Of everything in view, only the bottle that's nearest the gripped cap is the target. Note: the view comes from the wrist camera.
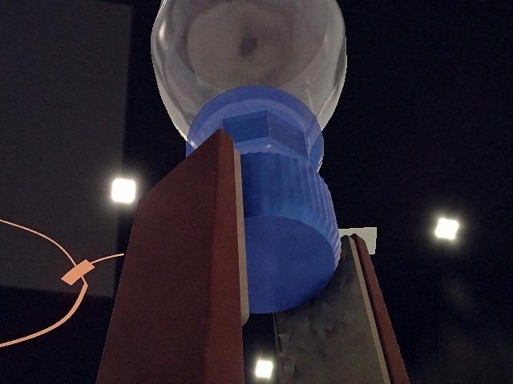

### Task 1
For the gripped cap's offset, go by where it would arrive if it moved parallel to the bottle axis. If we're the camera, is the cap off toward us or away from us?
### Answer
away from us
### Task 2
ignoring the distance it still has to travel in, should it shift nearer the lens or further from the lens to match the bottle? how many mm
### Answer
nearer the lens, 2.9 mm
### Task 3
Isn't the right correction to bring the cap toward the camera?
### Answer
Yes
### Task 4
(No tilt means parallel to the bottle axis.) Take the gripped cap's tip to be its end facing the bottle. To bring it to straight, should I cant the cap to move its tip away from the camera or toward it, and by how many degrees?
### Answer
Tip away from the camera, 8°
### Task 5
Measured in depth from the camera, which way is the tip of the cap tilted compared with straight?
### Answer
Toward the camera
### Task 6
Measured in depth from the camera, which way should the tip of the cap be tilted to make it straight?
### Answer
Away from the camera
